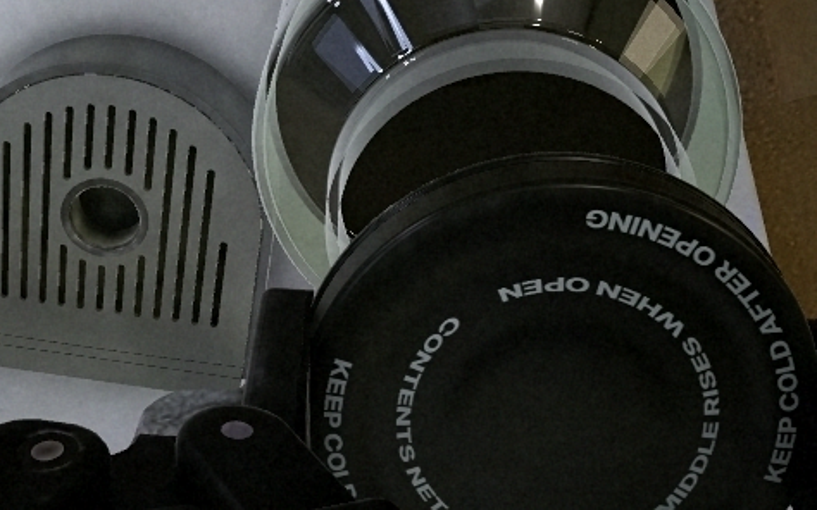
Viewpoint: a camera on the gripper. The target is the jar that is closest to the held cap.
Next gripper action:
Tilt the held cap's rear end 3° to the left and 6° further from the camera, pivoting on its leading end. Shift the held cap 3.6 mm nearer to the camera. Then push it straight on.
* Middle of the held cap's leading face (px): (543, 386)
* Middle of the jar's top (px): (509, 232)
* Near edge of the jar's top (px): (472, 62)
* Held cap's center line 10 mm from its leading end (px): (557, 426)
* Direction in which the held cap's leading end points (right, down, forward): [0.06, -0.32, 0.94]
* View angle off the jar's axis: 29°
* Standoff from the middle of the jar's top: 37.6 mm
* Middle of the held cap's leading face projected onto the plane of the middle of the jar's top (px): (513, 250)
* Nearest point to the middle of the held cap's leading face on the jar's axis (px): (538, 365)
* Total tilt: 6°
